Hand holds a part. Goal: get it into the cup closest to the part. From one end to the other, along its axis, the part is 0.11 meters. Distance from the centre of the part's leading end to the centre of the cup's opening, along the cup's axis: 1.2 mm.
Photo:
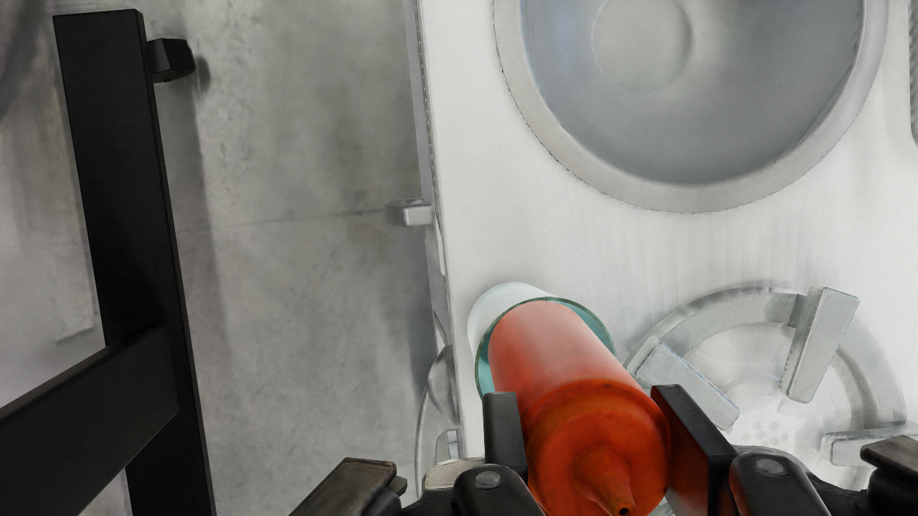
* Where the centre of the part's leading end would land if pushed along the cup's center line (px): [539, 350]
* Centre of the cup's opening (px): [546, 368]
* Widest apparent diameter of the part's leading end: 105 px
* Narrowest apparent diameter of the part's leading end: 101 px
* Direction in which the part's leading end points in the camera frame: [-0.03, -0.15, 0.99]
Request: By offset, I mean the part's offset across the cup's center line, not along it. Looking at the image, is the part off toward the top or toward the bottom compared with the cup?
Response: It's off toward the top of the image.
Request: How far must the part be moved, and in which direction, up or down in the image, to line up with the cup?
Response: 6.0 mm down
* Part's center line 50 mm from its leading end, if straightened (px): [578, 396]
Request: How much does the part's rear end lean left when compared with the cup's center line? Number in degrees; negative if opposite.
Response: +3
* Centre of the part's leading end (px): [540, 351]
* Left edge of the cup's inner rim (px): [477, 369]
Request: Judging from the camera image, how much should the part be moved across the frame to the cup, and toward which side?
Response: 2.4 mm toward the right
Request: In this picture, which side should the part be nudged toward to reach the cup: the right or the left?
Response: It should be nudged toward the right.
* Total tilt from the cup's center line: 4°
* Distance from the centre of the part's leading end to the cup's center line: 6.5 mm
